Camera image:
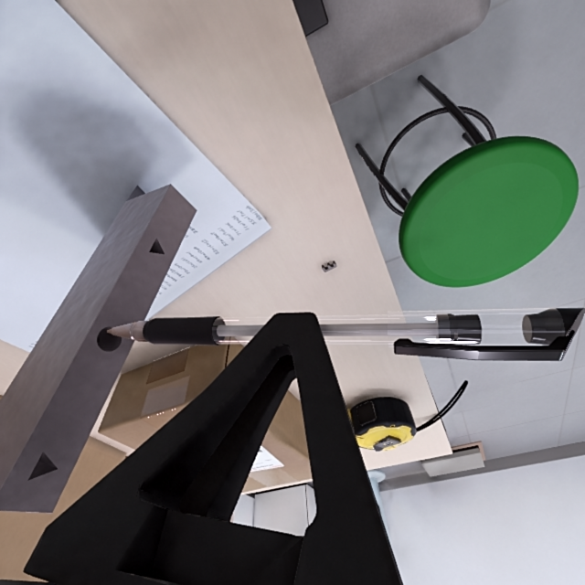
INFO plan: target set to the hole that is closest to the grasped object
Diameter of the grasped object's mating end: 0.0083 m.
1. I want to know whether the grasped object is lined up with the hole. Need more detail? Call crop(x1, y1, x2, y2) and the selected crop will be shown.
crop(20, 270, 170, 420)
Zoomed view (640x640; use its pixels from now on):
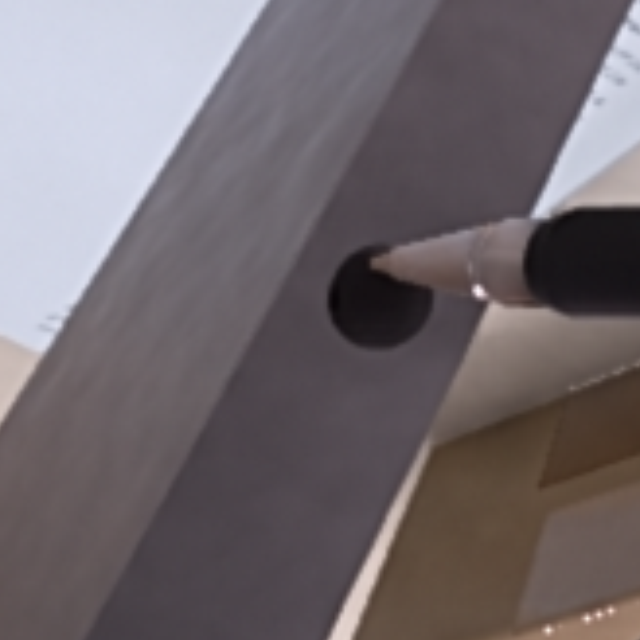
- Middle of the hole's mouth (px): [382, 296]
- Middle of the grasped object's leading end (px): [373, 263]
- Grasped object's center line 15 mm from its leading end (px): [496, 263]
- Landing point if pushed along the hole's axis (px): [314, 266]
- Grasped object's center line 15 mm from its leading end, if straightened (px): [463, 259]
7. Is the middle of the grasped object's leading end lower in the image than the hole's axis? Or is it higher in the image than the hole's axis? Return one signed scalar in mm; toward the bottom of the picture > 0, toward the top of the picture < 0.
-3.3
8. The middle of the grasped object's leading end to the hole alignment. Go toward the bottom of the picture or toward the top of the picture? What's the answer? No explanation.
Down
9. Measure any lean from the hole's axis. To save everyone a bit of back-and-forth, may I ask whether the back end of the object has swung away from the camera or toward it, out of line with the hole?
Away
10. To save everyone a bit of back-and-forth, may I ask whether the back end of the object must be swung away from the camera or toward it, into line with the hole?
Toward
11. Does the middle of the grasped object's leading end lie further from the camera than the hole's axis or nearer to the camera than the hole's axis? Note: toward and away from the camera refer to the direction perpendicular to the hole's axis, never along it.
Nearer
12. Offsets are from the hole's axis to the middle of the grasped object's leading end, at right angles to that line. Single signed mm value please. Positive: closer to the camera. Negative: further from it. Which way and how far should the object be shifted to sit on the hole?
-7.1
